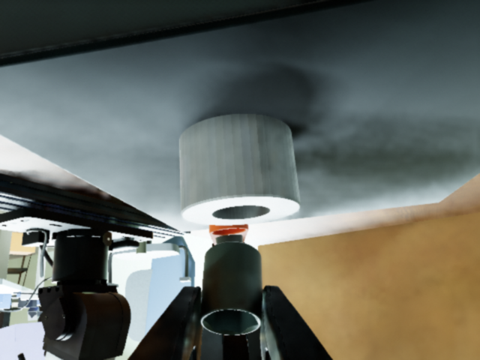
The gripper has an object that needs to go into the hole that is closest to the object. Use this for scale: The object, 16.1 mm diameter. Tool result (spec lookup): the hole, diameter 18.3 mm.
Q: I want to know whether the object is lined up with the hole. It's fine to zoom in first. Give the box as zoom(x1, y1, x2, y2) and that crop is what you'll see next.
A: zoom(140, 160, 340, 360)
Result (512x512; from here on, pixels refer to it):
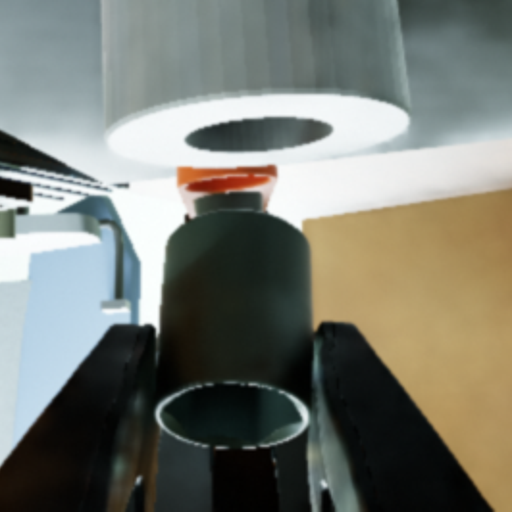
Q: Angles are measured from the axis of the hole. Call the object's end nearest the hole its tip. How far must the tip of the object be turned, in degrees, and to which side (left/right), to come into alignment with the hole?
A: 4.4 degrees, left
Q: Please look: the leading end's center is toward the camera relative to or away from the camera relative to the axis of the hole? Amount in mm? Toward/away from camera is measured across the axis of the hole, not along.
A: Toward, 7.1 mm
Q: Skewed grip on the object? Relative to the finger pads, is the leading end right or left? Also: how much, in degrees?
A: Right, 2.0°
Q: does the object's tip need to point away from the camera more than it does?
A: no
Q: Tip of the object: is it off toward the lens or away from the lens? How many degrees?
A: Away from the lens, 26.2°
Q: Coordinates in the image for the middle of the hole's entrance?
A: [258, 136]
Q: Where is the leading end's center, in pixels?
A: [238, 248]
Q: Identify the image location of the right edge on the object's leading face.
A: [311, 247]
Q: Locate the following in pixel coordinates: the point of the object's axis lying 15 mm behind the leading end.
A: [234, 377]
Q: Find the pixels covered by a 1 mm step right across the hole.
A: 8.2
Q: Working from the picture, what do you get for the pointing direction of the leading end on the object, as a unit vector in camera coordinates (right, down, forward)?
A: [0.01, -0.71, 0.70]
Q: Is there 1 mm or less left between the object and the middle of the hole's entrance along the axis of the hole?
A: No
